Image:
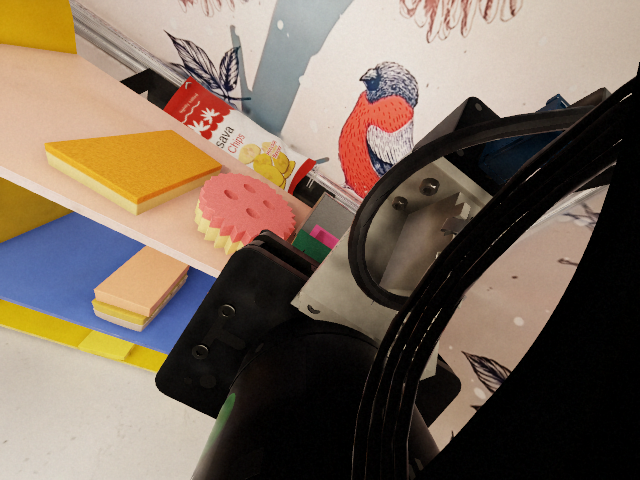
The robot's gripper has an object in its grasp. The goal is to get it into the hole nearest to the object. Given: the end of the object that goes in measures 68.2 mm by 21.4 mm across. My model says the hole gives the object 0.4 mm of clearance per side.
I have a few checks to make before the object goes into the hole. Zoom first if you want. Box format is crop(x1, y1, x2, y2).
crop(240, 200, 400, 360)
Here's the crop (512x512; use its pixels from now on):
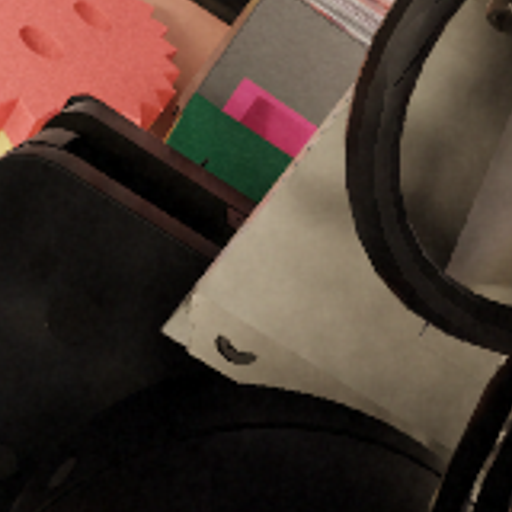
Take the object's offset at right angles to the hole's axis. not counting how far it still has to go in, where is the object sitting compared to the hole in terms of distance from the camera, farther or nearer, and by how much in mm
nearer, 6.0 mm
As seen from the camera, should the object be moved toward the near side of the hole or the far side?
far
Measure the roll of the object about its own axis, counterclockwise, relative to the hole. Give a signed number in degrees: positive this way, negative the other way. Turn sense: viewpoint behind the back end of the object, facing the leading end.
1
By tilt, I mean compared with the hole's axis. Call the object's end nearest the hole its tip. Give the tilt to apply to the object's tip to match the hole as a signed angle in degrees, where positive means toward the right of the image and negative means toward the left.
-3°
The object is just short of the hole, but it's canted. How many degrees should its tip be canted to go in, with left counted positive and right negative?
+3°
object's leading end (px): (255, 161)
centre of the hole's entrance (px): (314, 166)
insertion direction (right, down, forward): [-0.01, -0.32, 0.95]
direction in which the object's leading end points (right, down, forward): [0.05, -0.31, 0.95]
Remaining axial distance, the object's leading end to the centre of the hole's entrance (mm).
Can't tell exactly at this size: about 0 to 15 mm. A closer look would help.
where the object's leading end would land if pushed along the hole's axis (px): (255, 160)
